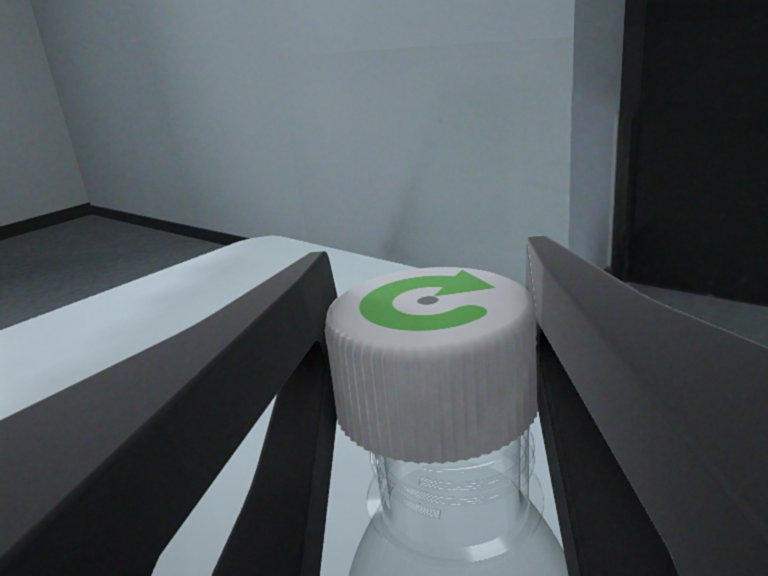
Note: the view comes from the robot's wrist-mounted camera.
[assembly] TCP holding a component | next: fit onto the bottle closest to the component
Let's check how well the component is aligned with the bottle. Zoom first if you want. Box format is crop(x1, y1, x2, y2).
crop(280, 196, 660, 576)
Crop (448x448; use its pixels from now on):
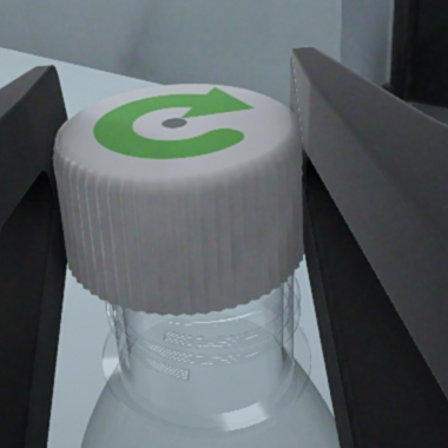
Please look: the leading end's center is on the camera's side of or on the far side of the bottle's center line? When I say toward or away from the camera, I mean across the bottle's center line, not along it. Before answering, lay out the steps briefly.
Leading end at [183, 240], bottle at [199, 263]
Gap along the axis ≈ 10.2 mm
Pushed straight on, it lands at [188, 302]
Its miss has a component of 37.8 px towards the camera
Scale that way ≈ 4.33 px/mm
Offset = 37.8 / 4.33 = 8.7 mm
=> camera's side
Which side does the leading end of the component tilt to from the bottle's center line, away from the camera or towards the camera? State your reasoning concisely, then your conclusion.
Leading end at [183, 240]
10 mm back along its center line: [178, 173]
If it were straight, that would be at [179, 174]
The difference has a component of 1.3 px away from the camera
At about 3.8 px/mm, that's 1.3 / 3.8 = 0.3 mm
Its tail end leans asin(0.3 / 10) = 2° that way, so its leading end points towards the camera
=> towards
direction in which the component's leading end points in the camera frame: [0.10, 0.93, 0.36]
